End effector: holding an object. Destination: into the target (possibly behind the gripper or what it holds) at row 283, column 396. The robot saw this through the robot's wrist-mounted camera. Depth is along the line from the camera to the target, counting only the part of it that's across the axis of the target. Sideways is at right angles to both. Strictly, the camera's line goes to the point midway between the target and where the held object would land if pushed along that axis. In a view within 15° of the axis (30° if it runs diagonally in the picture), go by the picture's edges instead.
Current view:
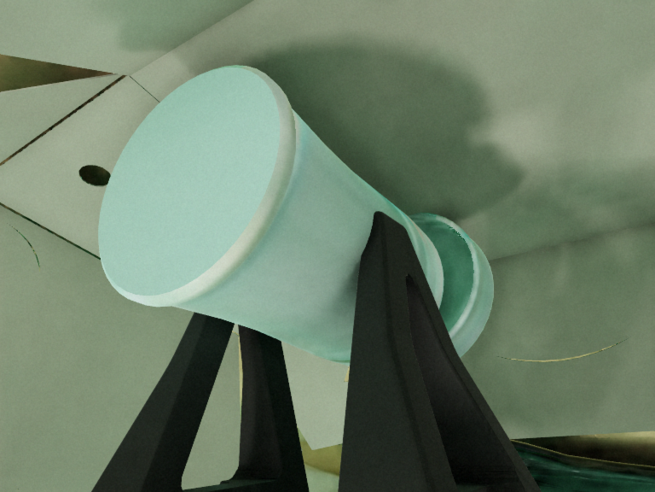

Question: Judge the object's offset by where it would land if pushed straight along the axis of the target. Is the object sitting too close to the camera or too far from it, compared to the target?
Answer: Too far
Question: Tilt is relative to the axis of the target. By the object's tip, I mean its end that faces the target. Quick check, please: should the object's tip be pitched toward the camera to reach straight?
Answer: Yes
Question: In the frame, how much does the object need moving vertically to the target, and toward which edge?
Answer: 7 mm, toward the top edge
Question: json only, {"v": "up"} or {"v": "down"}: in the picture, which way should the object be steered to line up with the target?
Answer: {"v": "up"}
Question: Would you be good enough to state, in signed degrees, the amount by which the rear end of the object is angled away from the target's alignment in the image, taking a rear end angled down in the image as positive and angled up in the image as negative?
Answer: +5°
